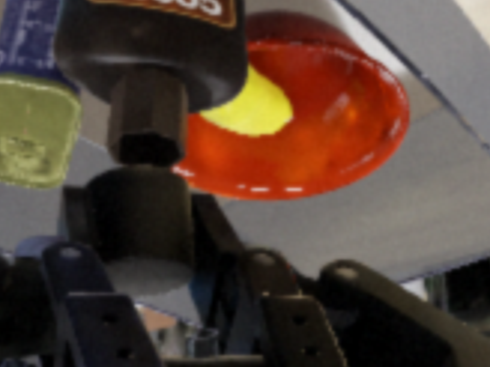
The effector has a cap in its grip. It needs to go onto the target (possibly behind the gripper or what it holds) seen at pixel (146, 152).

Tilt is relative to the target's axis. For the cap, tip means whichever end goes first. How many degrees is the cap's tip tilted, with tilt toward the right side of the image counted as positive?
-6.6°

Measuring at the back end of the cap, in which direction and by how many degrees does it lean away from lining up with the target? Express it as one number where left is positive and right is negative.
-6.6°

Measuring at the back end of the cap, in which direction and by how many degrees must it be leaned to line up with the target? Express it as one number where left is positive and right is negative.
+6.6°

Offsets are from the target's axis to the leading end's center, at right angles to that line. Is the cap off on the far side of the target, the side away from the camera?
No

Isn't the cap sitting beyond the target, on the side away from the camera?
No

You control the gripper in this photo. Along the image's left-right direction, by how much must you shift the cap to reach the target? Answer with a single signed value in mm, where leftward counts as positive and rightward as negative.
-2.1 mm

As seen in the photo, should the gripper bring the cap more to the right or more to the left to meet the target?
It should bring it more to the right.

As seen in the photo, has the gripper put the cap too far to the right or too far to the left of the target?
It has put it too far to the left.
